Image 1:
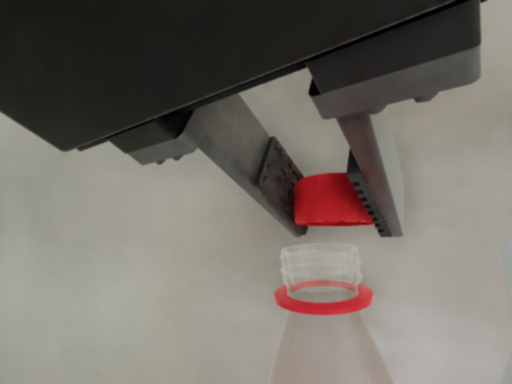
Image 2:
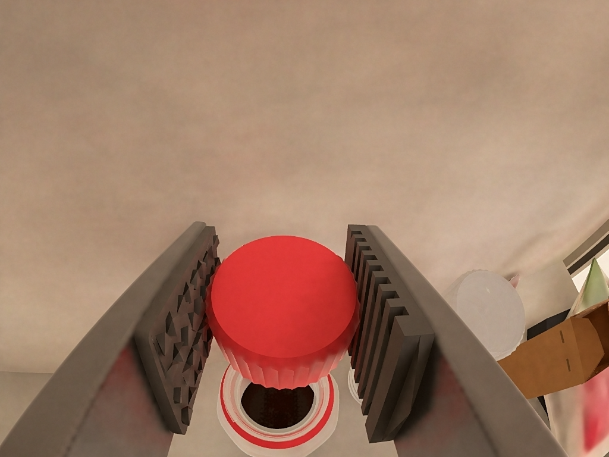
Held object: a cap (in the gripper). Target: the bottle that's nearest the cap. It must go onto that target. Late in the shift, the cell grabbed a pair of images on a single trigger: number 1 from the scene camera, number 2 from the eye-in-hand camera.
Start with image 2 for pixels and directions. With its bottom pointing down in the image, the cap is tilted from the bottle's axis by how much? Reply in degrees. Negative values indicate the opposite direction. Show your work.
Bottom at [283, 327]
10 mm back along its center line: [283, 305]
If it were straight, that would be at [284, 313]
The difference has a component of 7.4 px up in the image
At about 4.65 px/mm, that's 7.4 / 4.65 = 1.6 mm
Its back end leans asin(1.6 / 10) = 9° that way, so its bottom points down in the image
So: 9
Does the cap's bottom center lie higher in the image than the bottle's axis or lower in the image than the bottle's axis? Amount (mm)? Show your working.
Bottom at [283, 327], bottle at [276, 389]
Gap along the axis ≈ 6.9 mm
Pushed straight on, it lands at [283, 335]
Its miss has a component of 55.0 px up in the image
Scale that way ≈ 3.96 px/mm
Offset = 55.0 / 3.96 = 13.9 mm
So: 13.9 mm higher
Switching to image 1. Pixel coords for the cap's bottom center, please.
[336, 223]
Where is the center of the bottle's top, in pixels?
[318, 248]
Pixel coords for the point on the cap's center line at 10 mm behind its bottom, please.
[335, 197]
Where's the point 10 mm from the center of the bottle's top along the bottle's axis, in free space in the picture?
[316, 218]
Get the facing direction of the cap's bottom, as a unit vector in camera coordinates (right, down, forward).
[-0.01, 0.98, -0.17]
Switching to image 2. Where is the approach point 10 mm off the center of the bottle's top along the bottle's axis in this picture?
[275, 385]
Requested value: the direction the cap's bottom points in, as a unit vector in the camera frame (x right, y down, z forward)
[-0.06, 0.70, 0.71]
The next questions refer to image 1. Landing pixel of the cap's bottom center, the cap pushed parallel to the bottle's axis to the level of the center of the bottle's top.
[337, 242]
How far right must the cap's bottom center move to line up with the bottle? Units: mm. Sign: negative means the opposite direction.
-6.7
